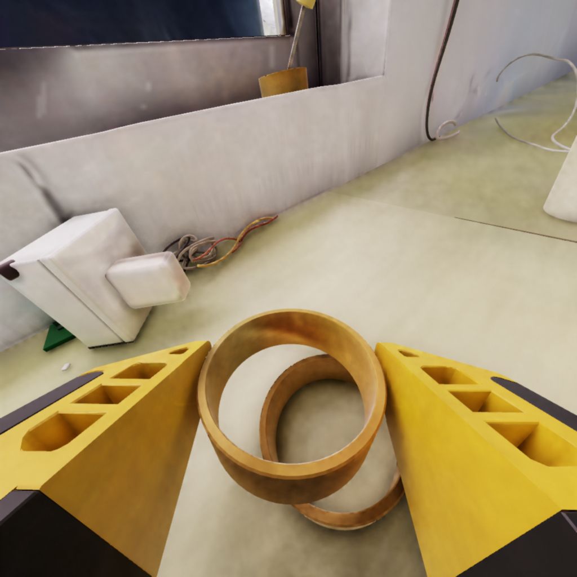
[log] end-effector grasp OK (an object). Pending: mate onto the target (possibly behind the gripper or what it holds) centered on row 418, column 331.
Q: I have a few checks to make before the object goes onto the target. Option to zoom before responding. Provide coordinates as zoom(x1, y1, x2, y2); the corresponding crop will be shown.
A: zoom(170, 237, 510, 577)
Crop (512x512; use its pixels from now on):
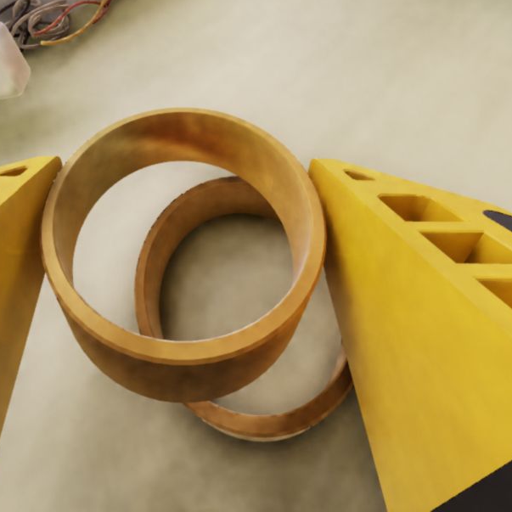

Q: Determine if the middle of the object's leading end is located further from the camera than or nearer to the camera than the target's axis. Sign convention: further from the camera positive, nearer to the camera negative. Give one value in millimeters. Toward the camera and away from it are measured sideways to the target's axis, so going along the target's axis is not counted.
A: 8

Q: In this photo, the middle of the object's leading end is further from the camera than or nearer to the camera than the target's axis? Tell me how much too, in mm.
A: Further, 8 mm
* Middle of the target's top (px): (243, 273)
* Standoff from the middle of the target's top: 10 mm
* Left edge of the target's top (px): (133, 297)

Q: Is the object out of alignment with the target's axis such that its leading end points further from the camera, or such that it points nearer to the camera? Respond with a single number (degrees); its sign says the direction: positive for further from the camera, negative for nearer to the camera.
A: -6
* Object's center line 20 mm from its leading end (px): (182, 200)
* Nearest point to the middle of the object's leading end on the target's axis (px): (242, 259)
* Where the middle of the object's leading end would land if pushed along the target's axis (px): (187, 257)

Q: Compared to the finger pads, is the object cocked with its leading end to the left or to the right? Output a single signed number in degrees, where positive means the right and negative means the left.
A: 0

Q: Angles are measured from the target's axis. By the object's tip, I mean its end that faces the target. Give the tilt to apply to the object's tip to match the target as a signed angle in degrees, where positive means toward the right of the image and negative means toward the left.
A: +9°

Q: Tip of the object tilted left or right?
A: Left
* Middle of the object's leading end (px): (182, 243)
